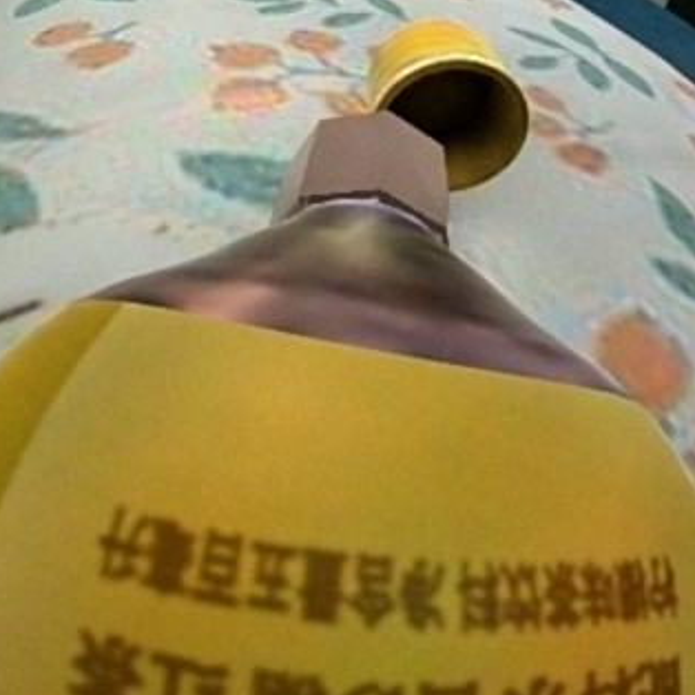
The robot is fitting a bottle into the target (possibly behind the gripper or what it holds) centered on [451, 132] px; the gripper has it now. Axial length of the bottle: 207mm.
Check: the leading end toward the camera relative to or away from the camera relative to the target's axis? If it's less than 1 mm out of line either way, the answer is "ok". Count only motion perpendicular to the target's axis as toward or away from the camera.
toward
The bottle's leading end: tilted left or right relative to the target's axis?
right
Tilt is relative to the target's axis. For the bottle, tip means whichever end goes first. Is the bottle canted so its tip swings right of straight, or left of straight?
Right
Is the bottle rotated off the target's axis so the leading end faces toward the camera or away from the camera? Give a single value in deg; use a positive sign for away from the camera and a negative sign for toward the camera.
4.3
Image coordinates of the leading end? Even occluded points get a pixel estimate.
(369, 179)
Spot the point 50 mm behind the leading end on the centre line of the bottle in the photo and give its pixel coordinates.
(327, 487)
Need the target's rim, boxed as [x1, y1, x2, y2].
[379, 69, 520, 185]
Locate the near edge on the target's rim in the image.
(440, 69)
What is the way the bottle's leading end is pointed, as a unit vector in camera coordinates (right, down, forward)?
[0.12, -0.75, 0.65]
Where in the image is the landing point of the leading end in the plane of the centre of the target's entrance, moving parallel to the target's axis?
(363, 120)
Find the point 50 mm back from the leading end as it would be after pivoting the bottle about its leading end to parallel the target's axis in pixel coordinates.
(398, 493)
